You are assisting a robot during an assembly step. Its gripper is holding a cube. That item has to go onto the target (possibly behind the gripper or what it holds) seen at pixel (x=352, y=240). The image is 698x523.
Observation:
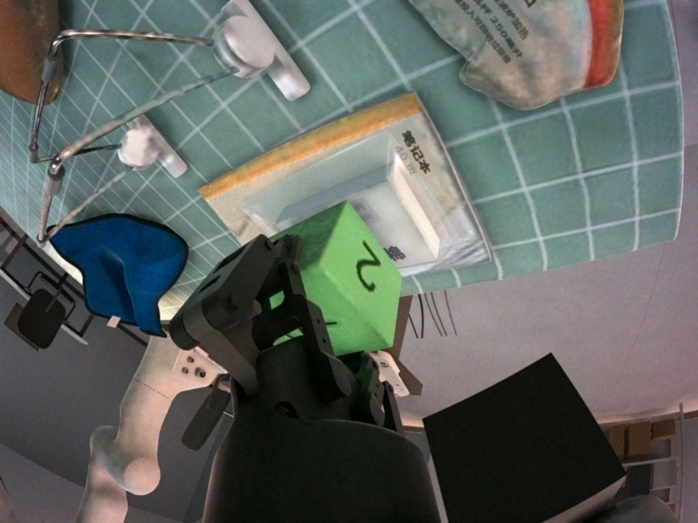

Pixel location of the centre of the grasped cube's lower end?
(332, 256)

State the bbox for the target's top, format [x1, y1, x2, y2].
[265, 172, 447, 284]

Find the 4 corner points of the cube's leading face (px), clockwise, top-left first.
(265, 238), (352, 196), (402, 275), (318, 302)

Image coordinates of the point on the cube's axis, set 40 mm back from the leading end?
(317, 295)

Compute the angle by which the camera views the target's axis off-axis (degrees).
50.5°

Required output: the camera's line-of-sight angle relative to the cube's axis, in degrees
40.0°

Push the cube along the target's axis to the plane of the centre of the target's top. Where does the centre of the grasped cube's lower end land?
(339, 241)

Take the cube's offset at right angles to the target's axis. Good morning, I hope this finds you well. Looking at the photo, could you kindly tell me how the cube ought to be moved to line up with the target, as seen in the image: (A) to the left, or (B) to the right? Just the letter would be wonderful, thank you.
B

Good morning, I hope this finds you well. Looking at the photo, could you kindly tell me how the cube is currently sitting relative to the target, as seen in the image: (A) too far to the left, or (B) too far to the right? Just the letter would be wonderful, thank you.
A

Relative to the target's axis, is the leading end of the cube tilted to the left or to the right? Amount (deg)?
Left, 0.8°

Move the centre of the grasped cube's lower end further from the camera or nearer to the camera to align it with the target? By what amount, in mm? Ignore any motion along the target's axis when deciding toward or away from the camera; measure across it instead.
Nearer, 6.1 mm

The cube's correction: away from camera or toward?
Toward the camera.

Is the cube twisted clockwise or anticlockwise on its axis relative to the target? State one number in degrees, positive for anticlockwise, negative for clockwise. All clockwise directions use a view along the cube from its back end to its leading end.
-1.0

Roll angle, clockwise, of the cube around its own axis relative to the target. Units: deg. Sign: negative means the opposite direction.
1.0

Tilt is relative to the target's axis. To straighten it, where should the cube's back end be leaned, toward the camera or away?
It should be leaned away from the camera.
